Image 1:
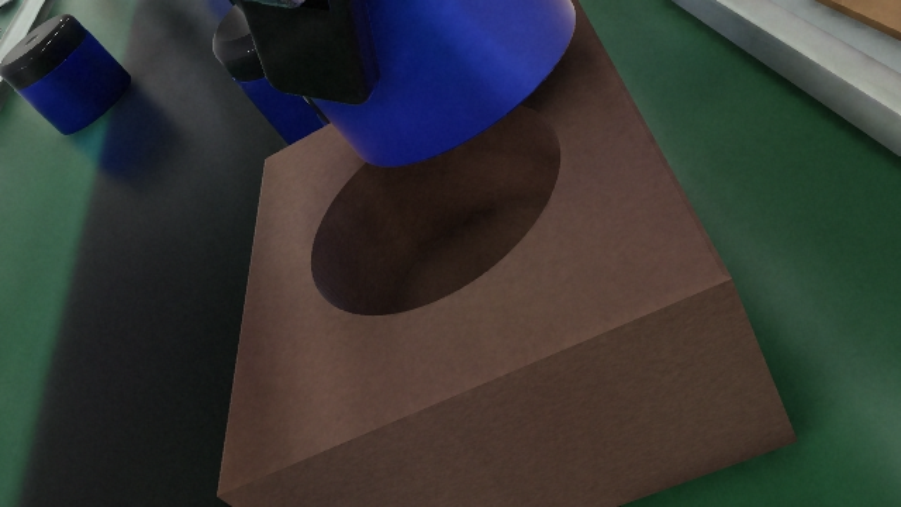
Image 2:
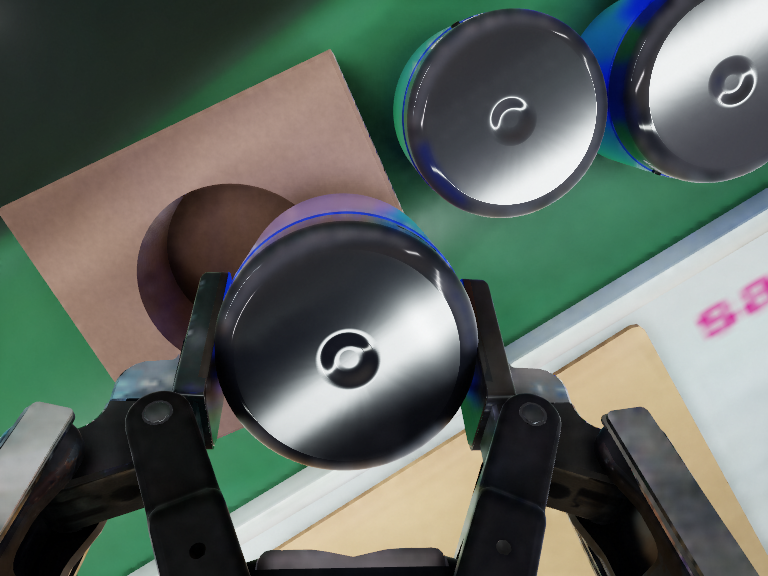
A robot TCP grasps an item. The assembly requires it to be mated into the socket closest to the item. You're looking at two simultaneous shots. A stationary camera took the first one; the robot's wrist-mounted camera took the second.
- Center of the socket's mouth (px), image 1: (428, 199)
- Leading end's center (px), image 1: (459, 76)
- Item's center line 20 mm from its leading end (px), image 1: (411, 5)
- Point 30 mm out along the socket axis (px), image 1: (350, 92)
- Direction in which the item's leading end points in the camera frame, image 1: [0.52, 0.64, 0.56]
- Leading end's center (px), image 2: (344, 292)
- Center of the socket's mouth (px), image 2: (237, 281)
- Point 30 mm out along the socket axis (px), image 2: (217, 319)
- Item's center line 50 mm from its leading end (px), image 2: (348, 353)
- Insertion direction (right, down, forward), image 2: [-0.06, -0.33, 0.94]
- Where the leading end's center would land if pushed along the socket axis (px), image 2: (344, 285)
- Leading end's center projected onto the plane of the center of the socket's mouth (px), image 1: (473, 98)
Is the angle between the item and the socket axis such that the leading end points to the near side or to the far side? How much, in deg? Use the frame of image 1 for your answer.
Near side, 3.8°
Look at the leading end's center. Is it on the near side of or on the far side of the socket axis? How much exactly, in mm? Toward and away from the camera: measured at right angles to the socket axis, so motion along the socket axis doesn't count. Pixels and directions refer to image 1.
Far side, 25 mm
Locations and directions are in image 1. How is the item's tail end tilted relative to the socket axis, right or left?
Left
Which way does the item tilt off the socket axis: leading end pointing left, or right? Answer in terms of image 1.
Right
